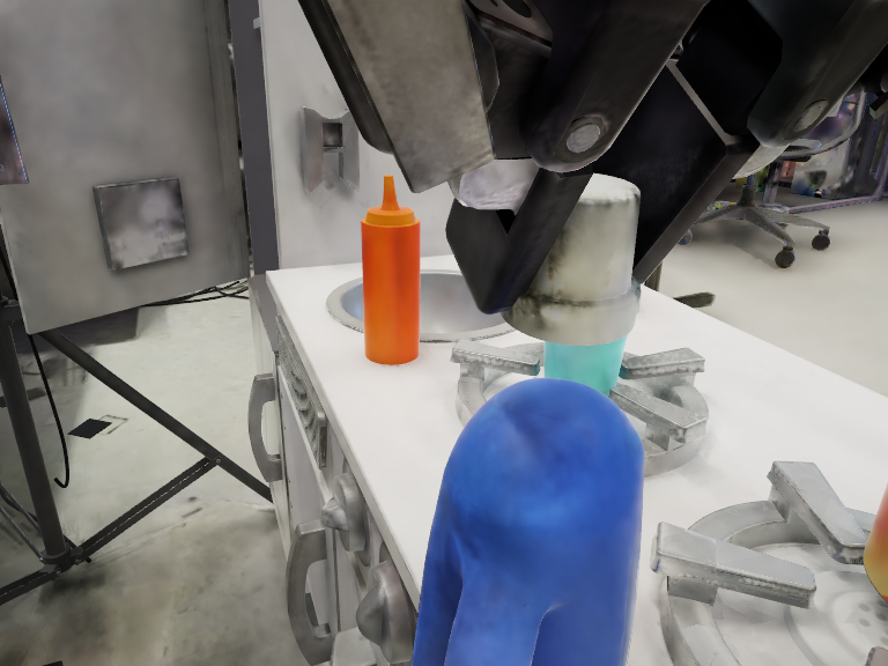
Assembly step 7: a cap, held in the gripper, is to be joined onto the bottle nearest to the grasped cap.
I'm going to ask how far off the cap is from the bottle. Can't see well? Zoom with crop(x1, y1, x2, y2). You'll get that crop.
crop(420, 150, 750, 480)
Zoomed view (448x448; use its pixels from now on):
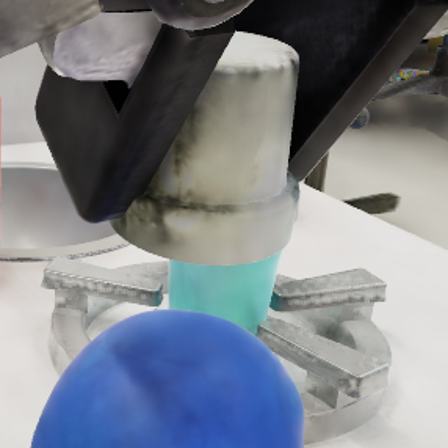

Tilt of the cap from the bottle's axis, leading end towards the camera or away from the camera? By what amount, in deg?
6 degrees away
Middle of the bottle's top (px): x=177, y=330
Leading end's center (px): x=197, y=222

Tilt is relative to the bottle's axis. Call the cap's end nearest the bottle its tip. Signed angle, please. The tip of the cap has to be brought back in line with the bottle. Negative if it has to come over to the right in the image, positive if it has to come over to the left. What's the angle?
-2°

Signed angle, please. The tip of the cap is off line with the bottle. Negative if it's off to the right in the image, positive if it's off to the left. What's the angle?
2°

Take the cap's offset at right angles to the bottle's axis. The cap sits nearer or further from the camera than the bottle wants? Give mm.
Nearer, 1 mm.

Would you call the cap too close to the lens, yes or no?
Yes
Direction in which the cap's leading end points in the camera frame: [-0.03, 0.88, 0.47]
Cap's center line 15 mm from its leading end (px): x=211, y=120
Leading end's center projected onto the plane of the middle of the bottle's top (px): x=186, y=334

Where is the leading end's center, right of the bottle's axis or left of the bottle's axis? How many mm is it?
1 mm right

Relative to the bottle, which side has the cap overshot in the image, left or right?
Right
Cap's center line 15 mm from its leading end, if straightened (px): x=208, y=117
